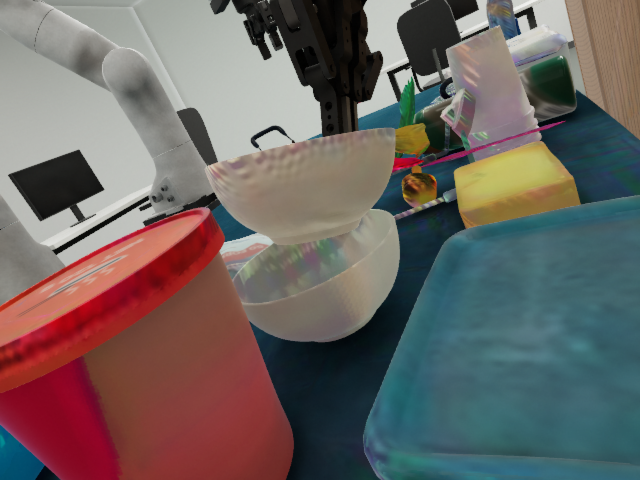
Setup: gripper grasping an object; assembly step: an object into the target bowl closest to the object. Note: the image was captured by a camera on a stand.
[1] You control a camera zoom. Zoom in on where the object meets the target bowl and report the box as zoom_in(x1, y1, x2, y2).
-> zoom_in(210, 100, 530, 420)
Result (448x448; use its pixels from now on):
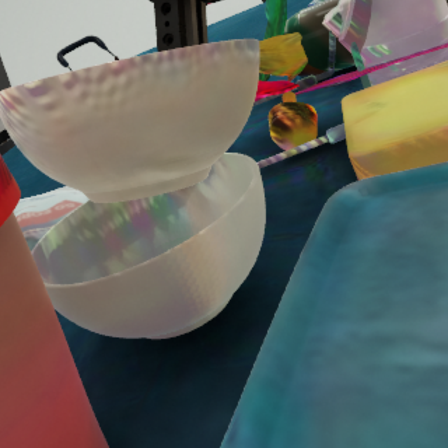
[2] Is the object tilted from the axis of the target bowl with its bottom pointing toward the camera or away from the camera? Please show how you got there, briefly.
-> If it were straight, the object would be seen about 73° from end-on
It's seen about 83° from end-on
Its tail end leans 83 - 73 = 10° away from the camera, so its bottom points toward the camera
Answer: Toward
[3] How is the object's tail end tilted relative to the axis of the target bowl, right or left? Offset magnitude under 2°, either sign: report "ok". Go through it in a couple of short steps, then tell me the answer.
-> Bottom at (149, 189)
50 mm back along its center line: (124, 83)
If it were straight, that would be at (102, 92)
The difference has a component of 24.1 px right
At about 2.22 px/mm, that's 24.1 / 2.22 = 10.9 mm
Its tail end leans asin(10.9 / 50) = 13° that way, so its bottom points left
Answer: Right
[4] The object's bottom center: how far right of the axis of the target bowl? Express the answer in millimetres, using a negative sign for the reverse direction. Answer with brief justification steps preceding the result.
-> Bottom at (149, 189), target bowl at (137, 212)
Gap along the axis ≈ 9.4 mm
Pushed straight in, it lands at (157, 206)
Its miss has a component of 20.7 px right
Scale that way ≈ 2.1 px/mm
Offset = 20.7 / 2.1 = 9.9 mm
Answer: 9.9
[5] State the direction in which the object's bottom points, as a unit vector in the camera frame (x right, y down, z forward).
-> [0.22, 0.96, 0.14]
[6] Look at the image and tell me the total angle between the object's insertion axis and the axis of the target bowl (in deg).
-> 16
